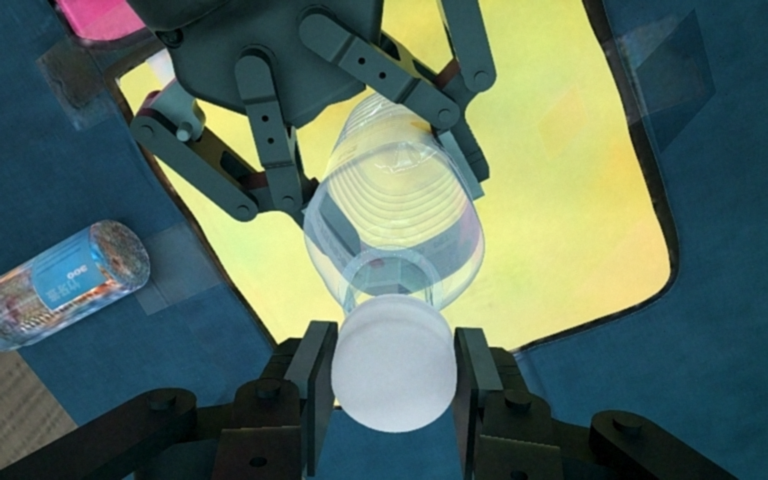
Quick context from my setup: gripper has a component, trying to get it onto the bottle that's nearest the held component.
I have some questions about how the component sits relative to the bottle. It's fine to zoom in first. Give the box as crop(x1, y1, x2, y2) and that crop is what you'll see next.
crop(300, 240, 490, 430)
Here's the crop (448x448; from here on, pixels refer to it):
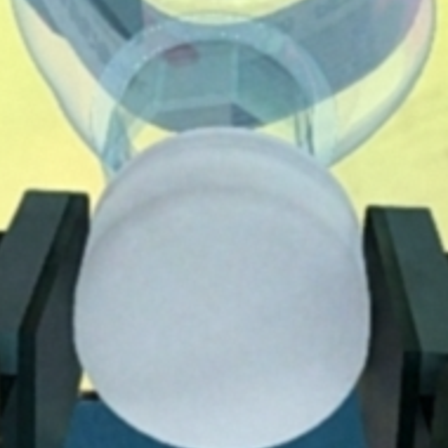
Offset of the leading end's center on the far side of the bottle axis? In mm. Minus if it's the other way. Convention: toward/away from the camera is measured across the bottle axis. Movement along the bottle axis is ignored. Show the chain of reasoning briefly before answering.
Leading end at (224, 252), bottle at (210, 188)
Gap along the axis ≈ 6.9 mm
Pushed straight on, it lands at (226, 220)
Its miss has a component of 30.7 px away from the camera
Scale that way ≈ 7.17 px/mm
Offset = 30.7 / 7.17 = 4.3 mm
Answer: 4.3
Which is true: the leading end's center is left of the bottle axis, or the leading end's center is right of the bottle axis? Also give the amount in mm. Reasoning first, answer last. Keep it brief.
Leading end at (224, 252), bottle at (210, 188)
Gap along the axis ≈ 6.9 mm
Pushed straight on, it lands at (226, 220)
Its miss has a component of 18.6 px right
Scale that way ≈ 8.35 px/mm
Offset = 18.6 / 8.35 = 2.2 mm
Answer: Right, 2.2 mm
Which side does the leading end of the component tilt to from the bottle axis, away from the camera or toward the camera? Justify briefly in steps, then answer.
If it were straight, the component would be seen about 34° from end-on
It's seen about 29° from end-on
Its tail end leans 34 - 29 = 5° toward the camera, so its leading end points away from the camera
Answer: Away
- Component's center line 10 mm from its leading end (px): (222, 297)
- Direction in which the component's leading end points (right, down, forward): [0.04, -0.33, 0.94]
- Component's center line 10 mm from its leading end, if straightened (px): (221, 303)
